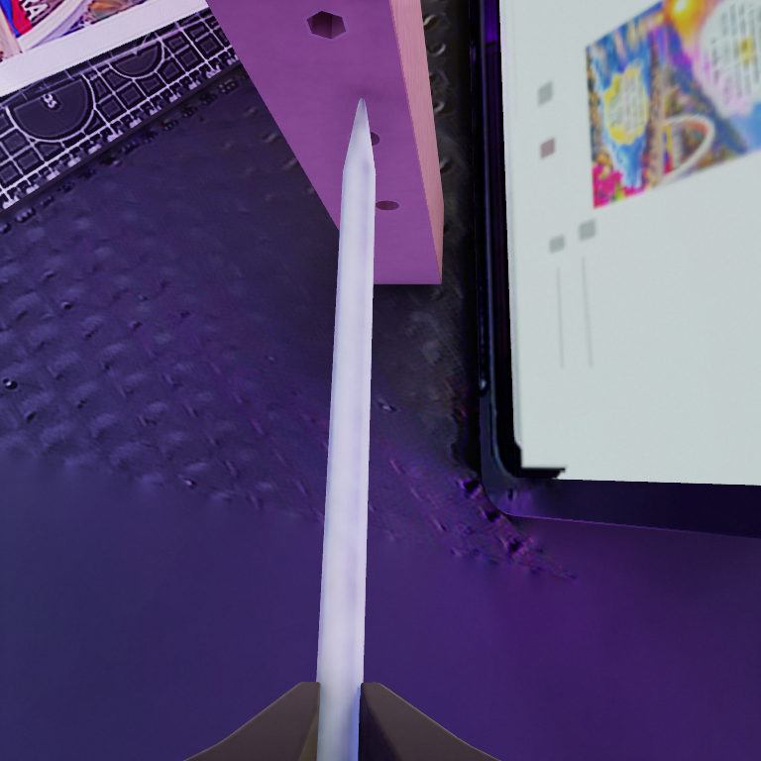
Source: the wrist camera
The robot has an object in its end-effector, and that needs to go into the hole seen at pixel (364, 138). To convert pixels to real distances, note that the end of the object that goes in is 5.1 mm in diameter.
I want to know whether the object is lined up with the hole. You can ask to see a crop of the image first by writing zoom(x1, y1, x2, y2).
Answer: zoom(240, 0, 500, 260)
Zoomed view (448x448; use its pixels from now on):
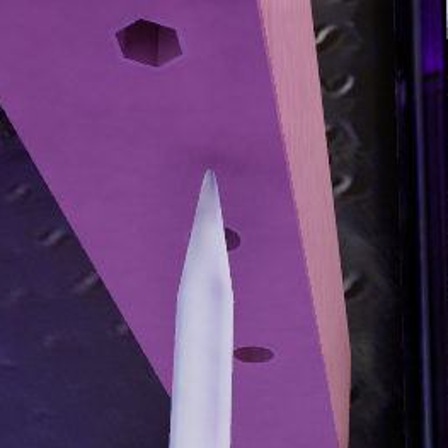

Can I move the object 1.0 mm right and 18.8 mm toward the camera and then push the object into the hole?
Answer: Not yet. That move goes the wrong way. Tilt the object's tail end 15° away from the camera, pivoting on its leading end. Shift the object 1.0 mm right and 18.8 mm away from the camera. Then push it straight in.

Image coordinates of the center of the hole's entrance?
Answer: x=214, y=239

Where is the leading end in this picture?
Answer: x=210, y=172

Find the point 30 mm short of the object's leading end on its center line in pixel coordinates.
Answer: x=202, y=386

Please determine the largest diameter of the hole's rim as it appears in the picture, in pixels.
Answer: 52 px

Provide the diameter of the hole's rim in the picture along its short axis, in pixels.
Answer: 27 px

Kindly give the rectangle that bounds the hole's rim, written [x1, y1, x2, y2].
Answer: [188, 226, 241, 252]

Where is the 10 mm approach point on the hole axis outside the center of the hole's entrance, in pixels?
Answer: x=211, y=310

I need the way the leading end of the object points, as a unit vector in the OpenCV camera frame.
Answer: [0.02, -0.93, 0.38]

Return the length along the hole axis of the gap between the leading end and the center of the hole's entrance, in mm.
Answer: 1.8 mm

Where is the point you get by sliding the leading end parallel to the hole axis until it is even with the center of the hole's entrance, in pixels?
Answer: x=210, y=157

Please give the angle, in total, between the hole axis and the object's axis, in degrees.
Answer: 15°
